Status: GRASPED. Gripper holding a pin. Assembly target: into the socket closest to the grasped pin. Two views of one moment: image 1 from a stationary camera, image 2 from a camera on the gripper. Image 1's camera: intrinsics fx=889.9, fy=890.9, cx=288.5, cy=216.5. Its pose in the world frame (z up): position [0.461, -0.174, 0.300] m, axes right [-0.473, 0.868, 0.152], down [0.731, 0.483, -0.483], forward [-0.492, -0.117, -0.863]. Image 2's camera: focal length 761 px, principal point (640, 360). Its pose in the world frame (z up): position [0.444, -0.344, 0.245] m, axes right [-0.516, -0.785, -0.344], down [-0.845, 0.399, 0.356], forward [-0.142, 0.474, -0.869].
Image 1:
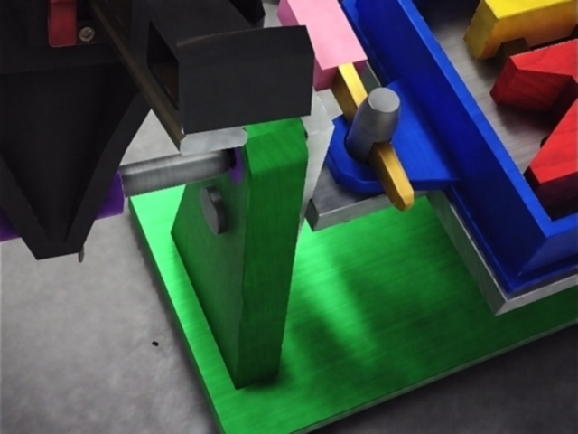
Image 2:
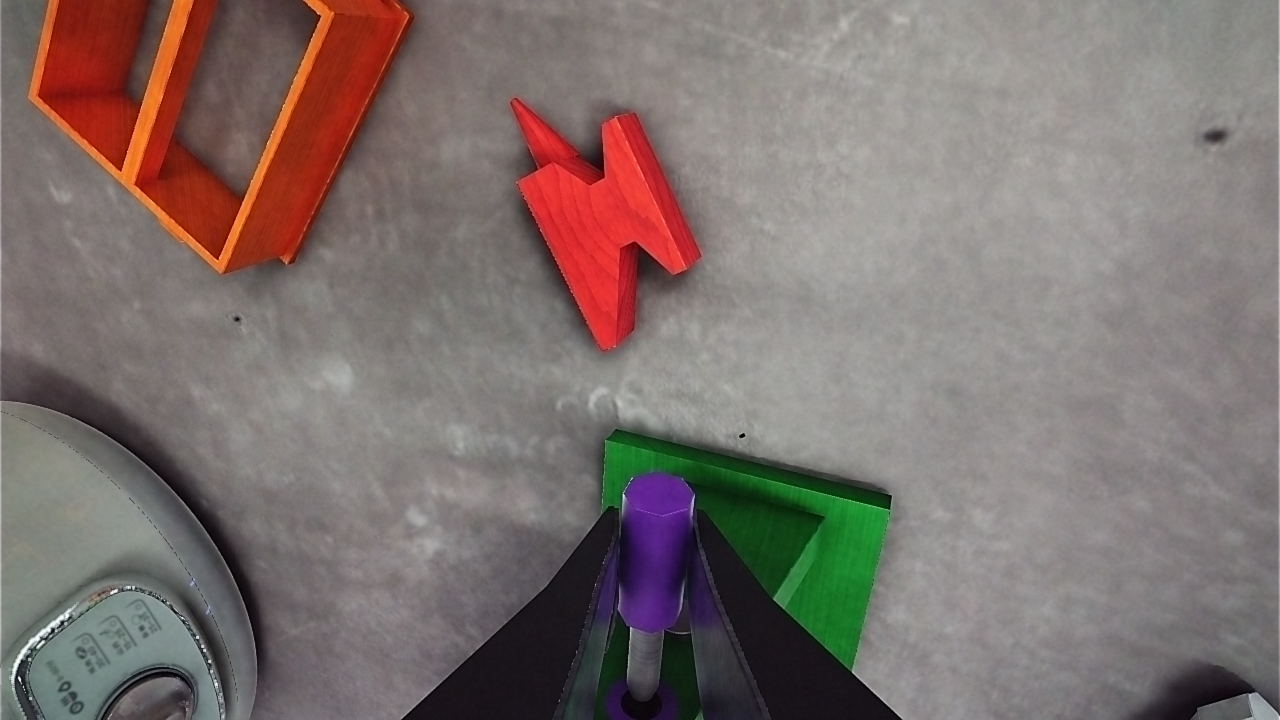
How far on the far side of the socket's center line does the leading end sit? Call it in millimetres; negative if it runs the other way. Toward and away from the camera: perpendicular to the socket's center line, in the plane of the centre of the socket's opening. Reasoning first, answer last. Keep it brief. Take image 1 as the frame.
Image 1: leading end at (226, 159), socket at (228, 149)
Image 2: leading end at (641, 692), socket at (641, 703)
Let g be the gap along the axis, d the offset away from image 1's camera, and s the offset downward in image 1
s ≈ 2.1 mm
In image 1 it looks 1.3 mm out along the axis: 0.96 g + 0.28 d = 1.3
In image 2 it looks -0.1 mm across the axis (right is positive): 0.72 d - 0.7 s = -0.1
Solving: g = 0.8 mm, d = 1.9 mm
Answer: 1.9

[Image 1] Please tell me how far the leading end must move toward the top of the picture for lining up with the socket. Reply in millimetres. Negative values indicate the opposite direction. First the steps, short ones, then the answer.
Leading end at (226, 159), socket at (228, 149)
Gap along the axis ≈ 0.8 mm
Pushed straight in, it lands at (229, 158)
Its miss has a component of 8.3 px toward the bottom of the picture
Scale that way ≈ 3.97 px/mm
Offset = 8.3 / 3.97 = 2.1 mm
Answer: 2.1

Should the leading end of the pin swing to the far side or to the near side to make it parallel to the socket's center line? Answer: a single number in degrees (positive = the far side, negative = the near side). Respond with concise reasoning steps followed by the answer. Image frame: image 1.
If it were straight, the pin would be seen about 74° from end-on
It's seen about 70° from end-on
Its rear end leans 74 - 70 = 4° to the near side, so its leading end points to the far side
Answer: -4

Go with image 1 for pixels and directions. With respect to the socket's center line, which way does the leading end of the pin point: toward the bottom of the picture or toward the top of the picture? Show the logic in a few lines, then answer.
Leading end at (226, 159)
20 mm back along its center line: (151, 175)
If it were straight, that would be at (151, 182)
The difference has a component of 6.6 px toward the top of the picture
At about 4.08 px/mm, that's 6.6 / 4.08 = 1.6 mm
Its rear end leans asin(1.6 / 20) = 5° that way, so its leading end points toward the bottom of the picture
Answer: down
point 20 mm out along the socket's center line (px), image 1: (153, 172)
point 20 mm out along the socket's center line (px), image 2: (646, 640)
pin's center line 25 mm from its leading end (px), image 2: (648, 620)
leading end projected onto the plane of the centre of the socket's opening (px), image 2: (641, 694)

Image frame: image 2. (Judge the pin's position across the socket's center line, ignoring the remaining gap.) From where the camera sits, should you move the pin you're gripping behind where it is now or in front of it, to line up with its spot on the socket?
In front
